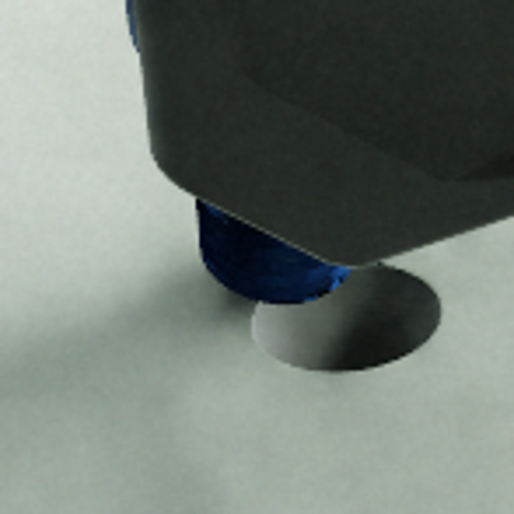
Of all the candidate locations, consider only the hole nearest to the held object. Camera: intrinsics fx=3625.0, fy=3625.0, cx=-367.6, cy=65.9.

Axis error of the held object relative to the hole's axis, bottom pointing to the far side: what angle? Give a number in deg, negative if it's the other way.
24

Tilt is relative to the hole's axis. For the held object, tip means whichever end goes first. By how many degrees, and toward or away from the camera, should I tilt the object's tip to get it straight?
24 degrees, toward the camera.

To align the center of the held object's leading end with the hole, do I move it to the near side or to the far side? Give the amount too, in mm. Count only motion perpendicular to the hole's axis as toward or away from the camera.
near side, 3.7 mm

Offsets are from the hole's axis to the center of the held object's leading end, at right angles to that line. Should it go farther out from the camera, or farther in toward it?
Farther in toward the camera, 3.7 mm.

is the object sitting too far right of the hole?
no

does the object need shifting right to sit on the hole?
yes

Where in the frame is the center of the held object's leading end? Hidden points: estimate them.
[280, 242]

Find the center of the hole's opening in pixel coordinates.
[345, 314]

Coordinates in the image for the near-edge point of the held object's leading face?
[287, 311]

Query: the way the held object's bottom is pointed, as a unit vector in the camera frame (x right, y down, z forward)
[0.18, 0.56, 0.81]

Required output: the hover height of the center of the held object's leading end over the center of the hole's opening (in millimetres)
2.3 mm

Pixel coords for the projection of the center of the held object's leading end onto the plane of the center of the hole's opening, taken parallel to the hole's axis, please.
[285, 279]

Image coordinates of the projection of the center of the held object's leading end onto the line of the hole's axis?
[340, 277]

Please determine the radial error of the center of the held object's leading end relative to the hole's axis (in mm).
4.6 mm
